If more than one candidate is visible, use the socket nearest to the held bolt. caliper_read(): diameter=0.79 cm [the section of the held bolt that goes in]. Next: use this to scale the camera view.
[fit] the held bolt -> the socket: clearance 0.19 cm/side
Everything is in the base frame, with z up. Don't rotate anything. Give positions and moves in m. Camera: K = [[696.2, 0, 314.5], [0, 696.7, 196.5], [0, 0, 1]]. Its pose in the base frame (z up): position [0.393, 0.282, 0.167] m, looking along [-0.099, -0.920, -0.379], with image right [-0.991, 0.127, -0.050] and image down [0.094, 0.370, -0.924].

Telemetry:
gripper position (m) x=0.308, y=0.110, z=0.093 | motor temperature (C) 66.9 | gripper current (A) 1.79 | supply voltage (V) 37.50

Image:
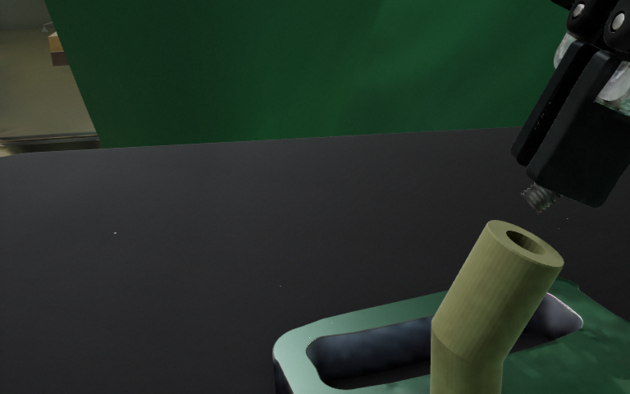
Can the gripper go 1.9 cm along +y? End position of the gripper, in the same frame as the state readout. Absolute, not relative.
x=0.308, y=0.129, z=0.093
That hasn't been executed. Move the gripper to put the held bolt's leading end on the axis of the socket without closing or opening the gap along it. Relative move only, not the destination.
x=0.001, y=0.009, z=0.000
